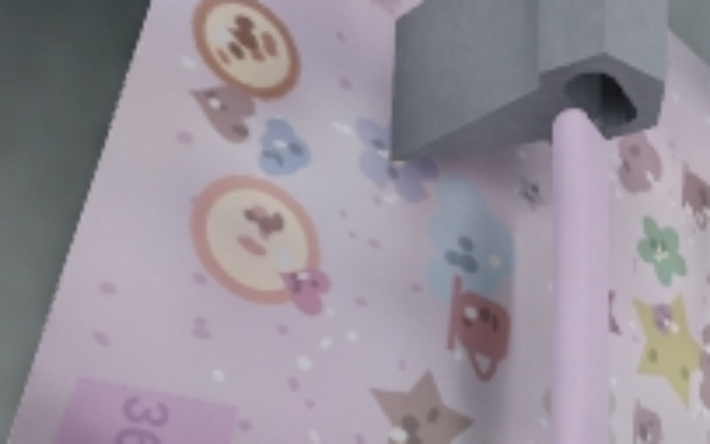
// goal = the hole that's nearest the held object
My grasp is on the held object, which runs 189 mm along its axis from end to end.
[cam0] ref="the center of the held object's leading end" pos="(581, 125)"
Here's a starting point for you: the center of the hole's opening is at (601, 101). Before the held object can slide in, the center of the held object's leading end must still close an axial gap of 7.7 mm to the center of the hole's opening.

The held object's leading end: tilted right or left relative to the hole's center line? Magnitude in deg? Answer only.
0 degrees
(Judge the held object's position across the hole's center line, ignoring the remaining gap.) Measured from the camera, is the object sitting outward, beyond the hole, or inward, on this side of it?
Inward
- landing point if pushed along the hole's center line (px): (582, 92)
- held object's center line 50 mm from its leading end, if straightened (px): (578, 351)
